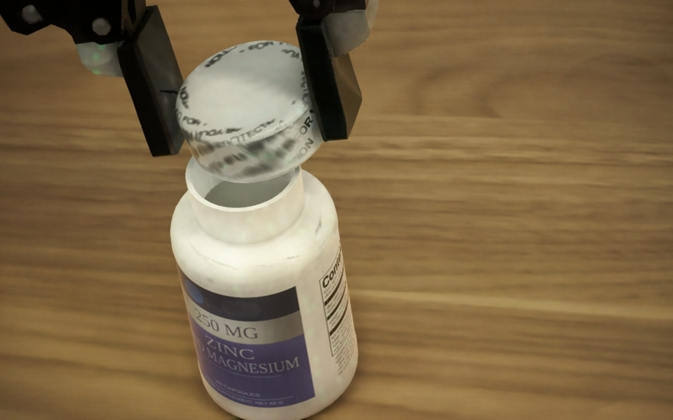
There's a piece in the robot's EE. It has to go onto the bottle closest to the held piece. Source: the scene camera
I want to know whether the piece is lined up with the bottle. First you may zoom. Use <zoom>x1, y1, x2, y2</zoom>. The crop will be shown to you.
<zoom>80, 0, 360, 280</zoom>
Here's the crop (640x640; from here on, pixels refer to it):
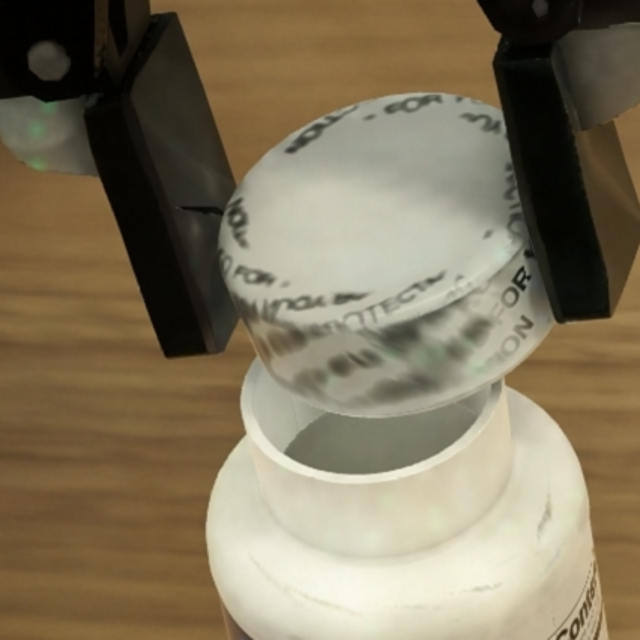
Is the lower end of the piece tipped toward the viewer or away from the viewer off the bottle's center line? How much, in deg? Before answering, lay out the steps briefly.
If it were straight, the piece would be seen about 46° from end-on
It's seen about 49° from end-on
Its rear end leans 49 - 46 = 3° away from the viewer, so its lower end points toward the viewer
Final answer: toward, 3 degrees
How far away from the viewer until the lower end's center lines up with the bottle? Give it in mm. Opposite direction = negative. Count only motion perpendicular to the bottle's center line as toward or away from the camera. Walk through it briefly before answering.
Lower end at (416, 306), bottle at (371, 387)
Gap along the axis ≈ 4.0 mm
Pushed straight on, it lands at (420, 330)
Its miss has a component of 47.5 px away from the viewer
Scale that way ≈ 5.89 px/mm
Offset = 47.5 / 5.89 = 8.1 mm
Final answer: -8.1
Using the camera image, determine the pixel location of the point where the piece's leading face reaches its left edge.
(259, 354)
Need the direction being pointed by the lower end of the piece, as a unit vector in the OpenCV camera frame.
[0.26, 0.69, 0.68]
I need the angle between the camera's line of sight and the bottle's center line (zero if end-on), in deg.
46 degrees
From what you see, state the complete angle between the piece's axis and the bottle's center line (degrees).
9 degrees
